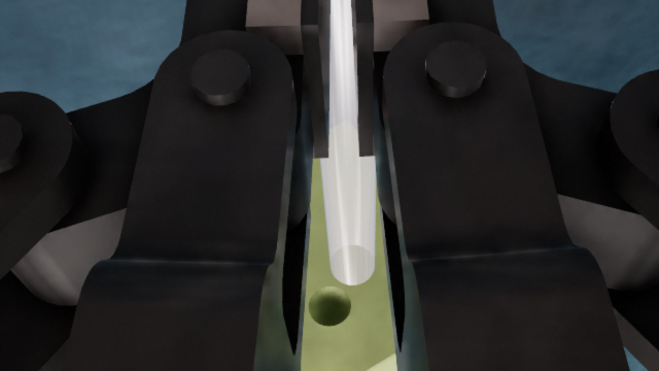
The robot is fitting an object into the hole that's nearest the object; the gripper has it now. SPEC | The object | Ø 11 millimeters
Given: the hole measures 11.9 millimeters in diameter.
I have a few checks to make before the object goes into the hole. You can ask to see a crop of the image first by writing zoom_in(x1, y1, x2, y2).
zoom_in(280, 160, 460, 340)
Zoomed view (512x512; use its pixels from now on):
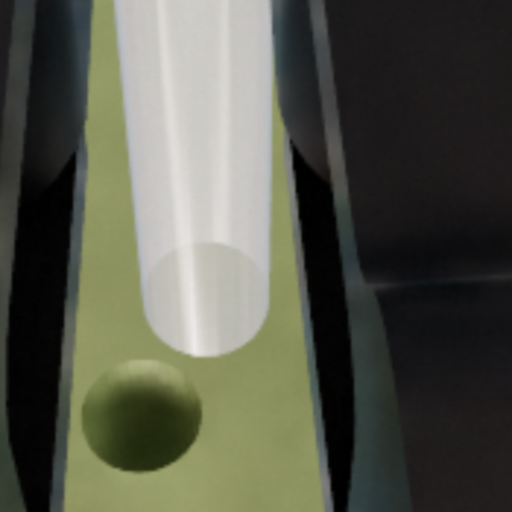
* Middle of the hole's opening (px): (141, 415)
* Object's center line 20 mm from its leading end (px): (201, 189)
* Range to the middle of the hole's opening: 22.0 cm
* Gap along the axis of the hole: 27 mm
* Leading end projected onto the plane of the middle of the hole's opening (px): (226, 417)

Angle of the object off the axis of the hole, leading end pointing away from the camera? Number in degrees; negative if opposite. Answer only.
1

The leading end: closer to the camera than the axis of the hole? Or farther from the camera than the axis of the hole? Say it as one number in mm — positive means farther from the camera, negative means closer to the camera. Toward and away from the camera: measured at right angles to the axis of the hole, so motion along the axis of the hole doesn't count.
-2

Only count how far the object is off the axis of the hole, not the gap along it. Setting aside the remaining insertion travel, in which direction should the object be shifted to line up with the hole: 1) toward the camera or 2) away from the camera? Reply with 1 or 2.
2

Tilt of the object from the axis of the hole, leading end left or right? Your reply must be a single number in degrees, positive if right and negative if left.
-3

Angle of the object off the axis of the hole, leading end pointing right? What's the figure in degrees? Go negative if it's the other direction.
-3
